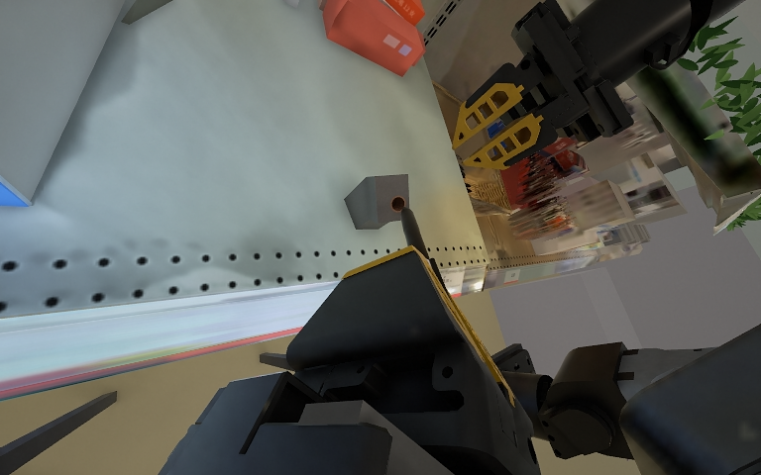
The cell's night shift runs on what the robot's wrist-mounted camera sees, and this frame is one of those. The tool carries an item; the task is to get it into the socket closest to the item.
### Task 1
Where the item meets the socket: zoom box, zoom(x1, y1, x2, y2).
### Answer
zoom(360, 150, 460, 250)
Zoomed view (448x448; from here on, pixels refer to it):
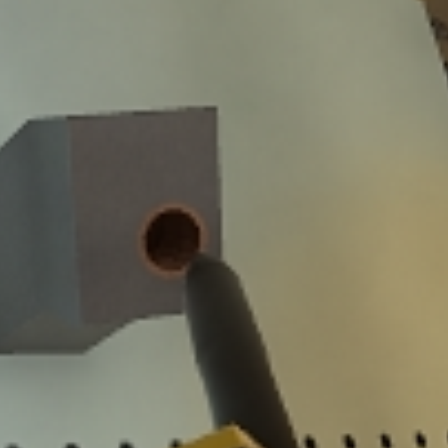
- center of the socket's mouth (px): (172, 240)
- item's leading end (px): (202, 259)
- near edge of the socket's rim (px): (144, 233)
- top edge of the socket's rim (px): (180, 209)
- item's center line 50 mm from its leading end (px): (235, 366)
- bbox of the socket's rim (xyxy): [144, 209, 200, 271]
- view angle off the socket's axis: 23.6 degrees
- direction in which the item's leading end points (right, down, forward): [-0.02, -0.44, 0.90]
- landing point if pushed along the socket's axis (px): (165, 250)

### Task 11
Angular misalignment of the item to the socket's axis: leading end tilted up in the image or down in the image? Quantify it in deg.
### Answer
up, 17.2 degrees

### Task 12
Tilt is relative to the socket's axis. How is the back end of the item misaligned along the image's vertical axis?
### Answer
Tilted down

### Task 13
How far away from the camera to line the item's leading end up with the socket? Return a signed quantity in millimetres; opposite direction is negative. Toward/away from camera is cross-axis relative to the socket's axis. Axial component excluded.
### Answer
+1.0

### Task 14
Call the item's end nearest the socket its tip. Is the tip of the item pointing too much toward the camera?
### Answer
No

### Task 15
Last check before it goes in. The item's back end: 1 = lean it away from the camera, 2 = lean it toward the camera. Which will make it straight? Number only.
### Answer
1
